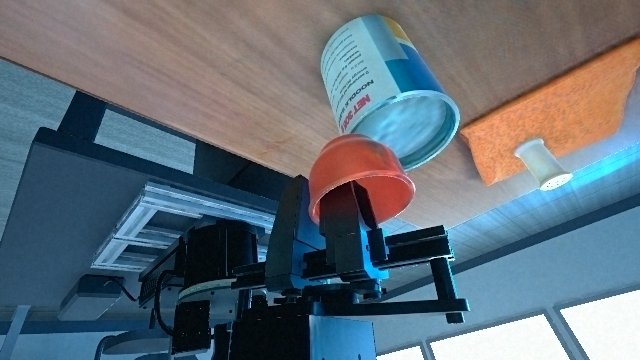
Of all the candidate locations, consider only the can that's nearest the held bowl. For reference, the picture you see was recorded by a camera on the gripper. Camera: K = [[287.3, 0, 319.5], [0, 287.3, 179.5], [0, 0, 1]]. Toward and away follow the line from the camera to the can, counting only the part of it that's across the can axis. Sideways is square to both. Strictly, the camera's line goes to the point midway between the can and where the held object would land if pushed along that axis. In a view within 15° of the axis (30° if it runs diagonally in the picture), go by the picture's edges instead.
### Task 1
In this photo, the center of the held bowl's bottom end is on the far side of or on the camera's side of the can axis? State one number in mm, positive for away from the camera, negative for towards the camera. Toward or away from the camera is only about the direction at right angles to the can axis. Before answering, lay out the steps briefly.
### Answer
Leading end at [347, 152], can at [401, 141]
Gap along the axis ≈ 9.0 mm
Pushed straight in, it lands at [343, 139]
Its miss has a component of 23.8 px towards the camera
Scale that way ≈ 1.18 px/mm
Offset = 23.8 / 1.18 = 20.2 mm
Answer: -20.2
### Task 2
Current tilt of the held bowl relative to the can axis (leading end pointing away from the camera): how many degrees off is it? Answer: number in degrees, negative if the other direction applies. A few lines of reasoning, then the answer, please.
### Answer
Leading end at [347, 152]
30 mm back along its center line: [361, 202]
If it were straight, that would be at [362, 202]
The difference has a component of 0.6 px towards the camera
At about 1.11 px/mm, that's 0.6 / 1.11 = 0.5 mm
Its rear end leans asin(0.5 / 30) = 1° that way, so its leading end points away from the camera
Answer: 1
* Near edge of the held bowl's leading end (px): [337, 134]
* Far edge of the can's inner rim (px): [408, 168]
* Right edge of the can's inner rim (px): [456, 119]
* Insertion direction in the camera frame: [-0.18, -0.80, 0.57]
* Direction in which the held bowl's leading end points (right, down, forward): [-0.16, -0.80, 0.58]
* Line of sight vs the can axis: 53°
